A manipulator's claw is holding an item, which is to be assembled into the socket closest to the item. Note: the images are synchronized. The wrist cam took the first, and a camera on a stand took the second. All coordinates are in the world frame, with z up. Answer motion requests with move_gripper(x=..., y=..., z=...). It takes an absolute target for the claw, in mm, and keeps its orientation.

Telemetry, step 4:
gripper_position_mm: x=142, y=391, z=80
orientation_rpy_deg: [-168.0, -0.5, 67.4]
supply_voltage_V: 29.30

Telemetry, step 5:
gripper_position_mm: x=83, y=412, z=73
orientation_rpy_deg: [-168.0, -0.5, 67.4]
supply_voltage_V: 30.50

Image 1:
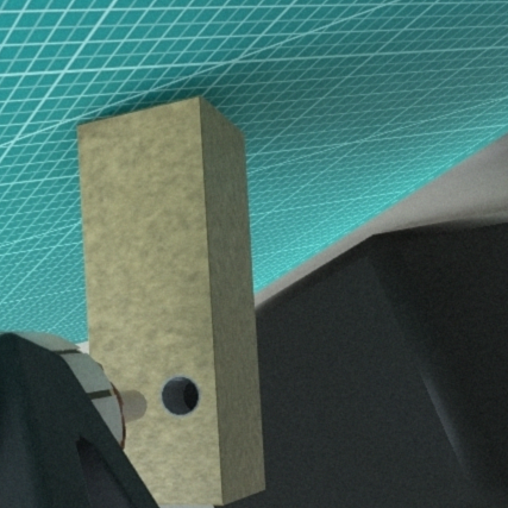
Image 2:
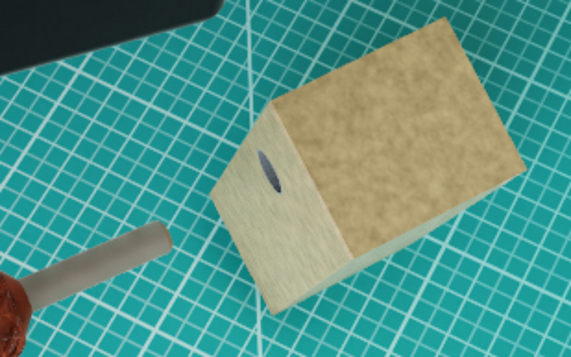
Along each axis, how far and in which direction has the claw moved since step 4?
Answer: x=-59, y=21, z=-7
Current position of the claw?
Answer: x=83, y=412, z=73
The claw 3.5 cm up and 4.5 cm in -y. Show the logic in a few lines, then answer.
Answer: Now at x=83, y=412, z=73
Move by x=0, y=-45, z=35
x: 83 + 0 = 83
y: 412 - 45 = 367
z: 73 + 35 = 108
Answer: move_gripper(x=83, y=367, z=108)
